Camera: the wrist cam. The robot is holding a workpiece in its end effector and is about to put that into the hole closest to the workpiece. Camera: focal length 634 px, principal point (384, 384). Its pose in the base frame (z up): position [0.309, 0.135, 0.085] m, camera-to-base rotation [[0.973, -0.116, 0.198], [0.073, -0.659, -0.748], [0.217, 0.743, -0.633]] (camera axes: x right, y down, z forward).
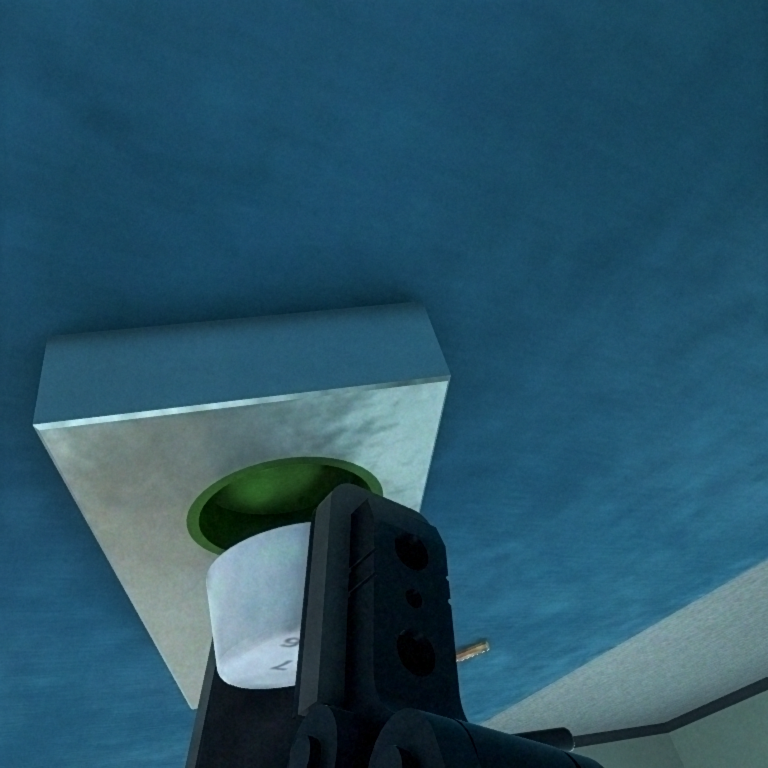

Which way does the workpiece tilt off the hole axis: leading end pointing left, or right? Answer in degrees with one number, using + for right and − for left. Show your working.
Leading end at (293, 564)
10 mm back along its center line: (302, 615)
If it were straight, that would be at (300, 615)
The difference has a component of 2.2 px right
At about 5.65 px/mm, that's 2.2 / 5.65 = 0.4 mm
Its rear end leans asin(0.4 / 10) = 2° that way, so its leading end points left
=> -2
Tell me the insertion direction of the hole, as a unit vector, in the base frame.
[0.00, 0.00, -1.00]
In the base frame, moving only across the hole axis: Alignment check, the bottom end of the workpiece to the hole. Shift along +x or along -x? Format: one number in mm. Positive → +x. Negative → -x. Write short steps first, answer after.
Move right ≈ 0.4 mm, along [1.00, 0.03, 0.00]
Move farther from the camera ≈ 0.4 mm, along [0.03, -1.00, 0.00]
x: 0.4 × 1.0 + 0.4 × 0.03 = 0.4 mm
=> 0.4
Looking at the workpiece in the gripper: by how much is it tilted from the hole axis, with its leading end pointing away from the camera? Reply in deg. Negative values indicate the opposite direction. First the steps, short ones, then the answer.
If it were straight, the workpiece would be seen about 64° from end-on
It's seen about 66° from end-on
Its rear end leans 66 - 64 = 2° farther from the camera, so its leading end points closer to the camera
=> -2
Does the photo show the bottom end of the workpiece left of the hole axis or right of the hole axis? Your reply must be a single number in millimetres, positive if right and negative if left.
-0.4
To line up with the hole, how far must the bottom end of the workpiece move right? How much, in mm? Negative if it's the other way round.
0.4
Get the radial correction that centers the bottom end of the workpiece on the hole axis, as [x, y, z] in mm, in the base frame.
[0.4, -0.4, 0.0]
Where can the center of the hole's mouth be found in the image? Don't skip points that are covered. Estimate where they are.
(288, 514)
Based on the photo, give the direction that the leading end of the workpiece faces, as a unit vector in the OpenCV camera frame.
[-0.25, -0.75, 0.61]
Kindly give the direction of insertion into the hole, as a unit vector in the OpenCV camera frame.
[-0.22, -0.74, 0.63]
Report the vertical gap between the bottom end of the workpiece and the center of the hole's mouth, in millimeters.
11.1 mm
